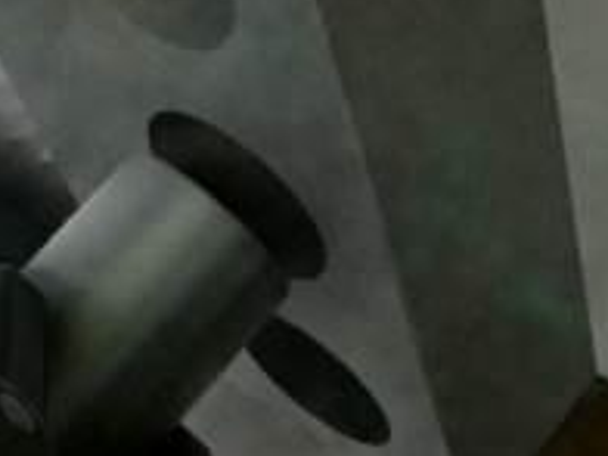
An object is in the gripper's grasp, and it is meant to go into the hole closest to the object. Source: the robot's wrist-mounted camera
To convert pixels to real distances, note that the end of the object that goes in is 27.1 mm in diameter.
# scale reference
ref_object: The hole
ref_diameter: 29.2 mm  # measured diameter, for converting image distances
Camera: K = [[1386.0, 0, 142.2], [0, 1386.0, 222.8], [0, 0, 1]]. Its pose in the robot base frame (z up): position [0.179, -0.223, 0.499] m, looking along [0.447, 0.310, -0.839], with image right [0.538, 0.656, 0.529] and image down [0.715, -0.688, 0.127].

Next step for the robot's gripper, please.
Tilt the object's tail end 10.0° toward the camera, pivoting on its leading end. Shift the object 2 mm toward the camera. Then push it straight in.
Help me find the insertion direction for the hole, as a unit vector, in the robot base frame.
[0.00, 1.00, 0.00]
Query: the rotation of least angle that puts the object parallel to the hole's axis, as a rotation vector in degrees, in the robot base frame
[-8, 0, -6]
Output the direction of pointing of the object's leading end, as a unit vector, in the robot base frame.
[-0.10, 0.98, 0.14]
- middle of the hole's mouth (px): (234, 197)
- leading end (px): (212, 221)
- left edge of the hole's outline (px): (150, 119)
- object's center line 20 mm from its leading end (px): (106, 338)
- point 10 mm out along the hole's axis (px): (183, 252)
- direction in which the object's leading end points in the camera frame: [0.67, -0.73, 0.14]
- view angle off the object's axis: 79.9°
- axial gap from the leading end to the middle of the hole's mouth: 4 mm
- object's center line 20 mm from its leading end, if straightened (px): (108, 334)
